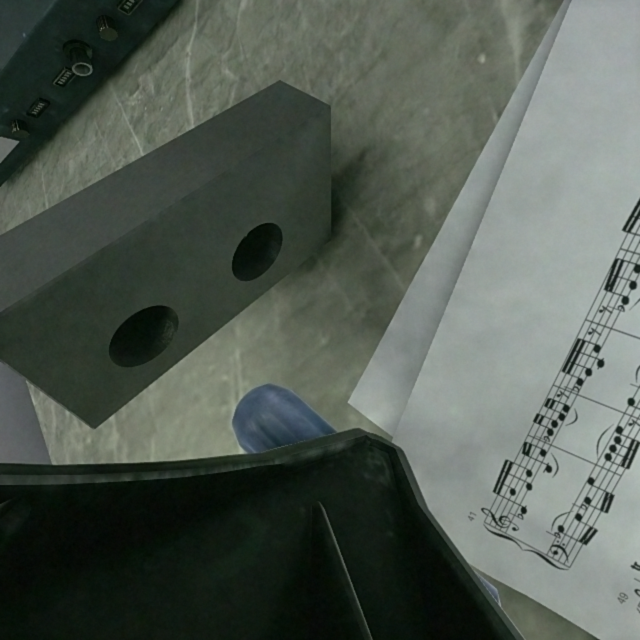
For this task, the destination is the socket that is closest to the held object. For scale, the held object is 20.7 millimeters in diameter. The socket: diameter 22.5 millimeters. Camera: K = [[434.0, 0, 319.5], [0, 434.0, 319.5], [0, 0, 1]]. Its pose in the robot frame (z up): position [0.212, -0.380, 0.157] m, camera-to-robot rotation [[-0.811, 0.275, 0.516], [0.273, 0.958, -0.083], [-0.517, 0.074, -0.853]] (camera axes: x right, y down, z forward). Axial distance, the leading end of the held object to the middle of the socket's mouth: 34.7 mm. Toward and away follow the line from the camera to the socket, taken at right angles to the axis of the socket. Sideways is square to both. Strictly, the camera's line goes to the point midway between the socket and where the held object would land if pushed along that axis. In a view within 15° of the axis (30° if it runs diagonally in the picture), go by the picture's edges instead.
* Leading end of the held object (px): (249, 400)
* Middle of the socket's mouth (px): (145, 337)
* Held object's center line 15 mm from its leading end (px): (285, 436)
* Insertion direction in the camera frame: [-0.73, -0.57, 0.39]
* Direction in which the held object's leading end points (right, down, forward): [-0.73, -0.57, 0.38]
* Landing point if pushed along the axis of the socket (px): (176, 331)
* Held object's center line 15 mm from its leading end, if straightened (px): (285, 436)
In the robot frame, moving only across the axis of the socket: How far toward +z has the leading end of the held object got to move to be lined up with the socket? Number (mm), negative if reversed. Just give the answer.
+11.2
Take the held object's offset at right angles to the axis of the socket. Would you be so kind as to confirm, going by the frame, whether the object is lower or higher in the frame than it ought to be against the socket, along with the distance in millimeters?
Higher, 7.7 mm
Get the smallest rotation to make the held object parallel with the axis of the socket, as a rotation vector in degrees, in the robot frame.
[0, 0, 0]
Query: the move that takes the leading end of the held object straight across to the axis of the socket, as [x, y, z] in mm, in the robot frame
[0.6, 0.5, 11.2]
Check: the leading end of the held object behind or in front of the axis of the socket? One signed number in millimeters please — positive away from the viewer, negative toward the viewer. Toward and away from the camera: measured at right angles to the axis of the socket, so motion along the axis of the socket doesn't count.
+8.2
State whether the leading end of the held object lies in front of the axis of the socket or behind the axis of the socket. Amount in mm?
Behind, 8.2 mm
